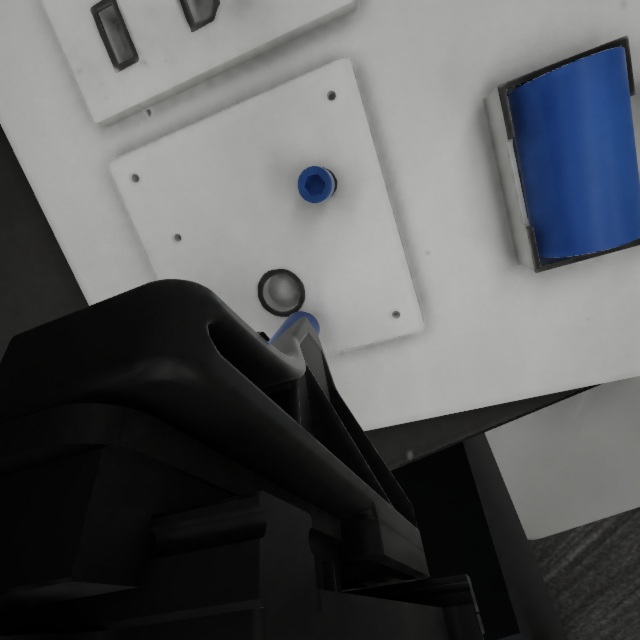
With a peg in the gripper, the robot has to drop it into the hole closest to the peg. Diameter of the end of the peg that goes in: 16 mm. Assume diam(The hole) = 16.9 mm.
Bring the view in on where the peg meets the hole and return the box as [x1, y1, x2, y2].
[210, 240, 400, 430]
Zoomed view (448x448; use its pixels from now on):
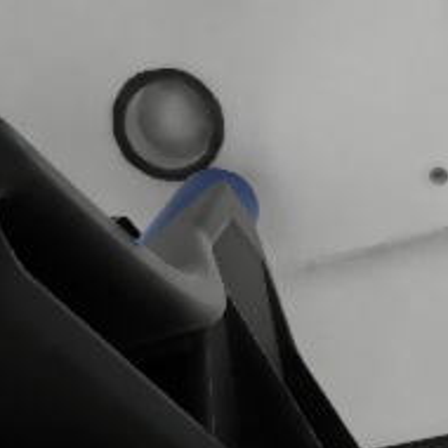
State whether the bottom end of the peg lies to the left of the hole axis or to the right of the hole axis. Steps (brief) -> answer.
Leading end at (217, 208), hole at (168, 125)
Gap along the axis ≈ 5.3 mm
Pushed straight in, it lands at (222, 200)
Its miss has a component of 53.1 px to the right
Scale that way ≈ 5.13 px/mm
Offset = 53.1 / 5.13 = 10.4 mm
So: right
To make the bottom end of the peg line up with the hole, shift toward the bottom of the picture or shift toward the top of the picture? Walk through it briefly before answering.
Leading end at (217, 208), hole at (168, 125)
Gap along the axis ≈ 5.3 mm
Pushed straight in, it lands at (222, 200)
Its miss has a component of 72.0 px toward the bottom of the picture
Scale that way ≈ 5.05 px/mm
Offset = 72.0 / 5.05 = 14.3 mm
So: up
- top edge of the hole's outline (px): (166, 80)
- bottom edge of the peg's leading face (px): (217, 249)
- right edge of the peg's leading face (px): (259, 210)
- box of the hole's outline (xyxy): [124, 80, 212, 169]
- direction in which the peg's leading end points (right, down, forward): [0.15, -0.28, 0.95]
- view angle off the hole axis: 20°
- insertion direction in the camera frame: [0.16, -0.30, 0.94]
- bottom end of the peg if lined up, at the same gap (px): (161, 132)
